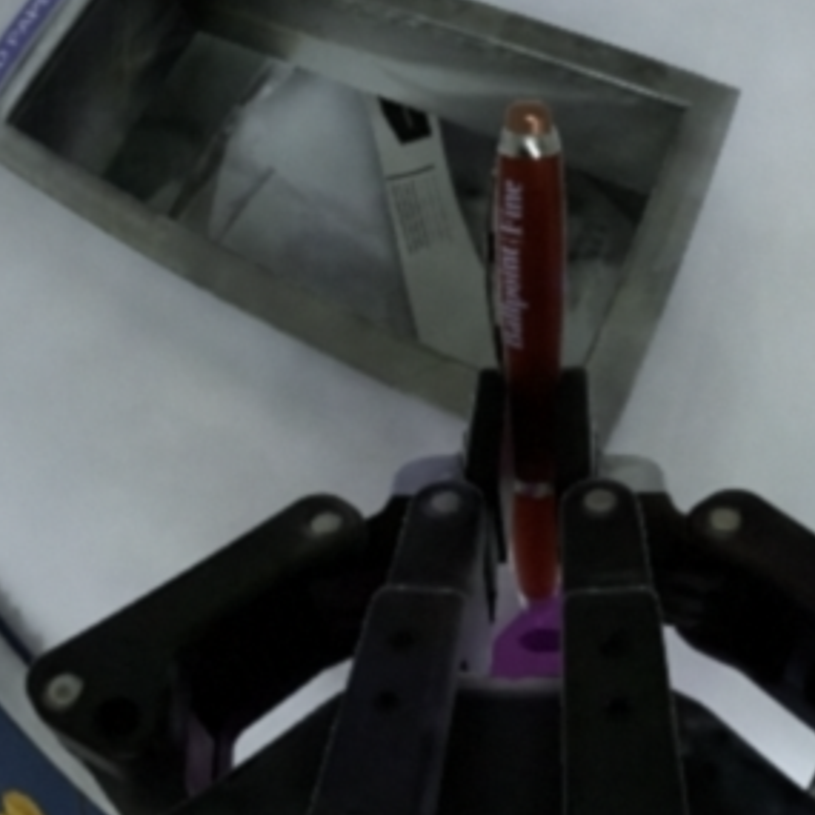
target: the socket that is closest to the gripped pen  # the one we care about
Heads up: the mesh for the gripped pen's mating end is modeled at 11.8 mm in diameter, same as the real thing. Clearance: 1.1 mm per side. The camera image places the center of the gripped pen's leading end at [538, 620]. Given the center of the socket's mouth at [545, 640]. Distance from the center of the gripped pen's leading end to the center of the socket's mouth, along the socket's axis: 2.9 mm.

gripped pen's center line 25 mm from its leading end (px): [538, 561]
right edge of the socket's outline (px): [573, 640]
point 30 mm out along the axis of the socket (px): [547, 536]
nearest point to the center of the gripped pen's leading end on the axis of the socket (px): [545, 631]
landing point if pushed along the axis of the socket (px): [538, 629]
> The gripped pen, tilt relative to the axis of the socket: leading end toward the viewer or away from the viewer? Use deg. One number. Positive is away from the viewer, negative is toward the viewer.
27
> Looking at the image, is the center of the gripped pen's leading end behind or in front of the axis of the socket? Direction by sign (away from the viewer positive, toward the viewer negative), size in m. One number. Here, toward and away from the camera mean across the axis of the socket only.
0.0063
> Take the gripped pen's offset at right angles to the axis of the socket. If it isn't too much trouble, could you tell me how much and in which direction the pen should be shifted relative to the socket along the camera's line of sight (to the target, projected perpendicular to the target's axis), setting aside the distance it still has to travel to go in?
6.3 mm toward the camera
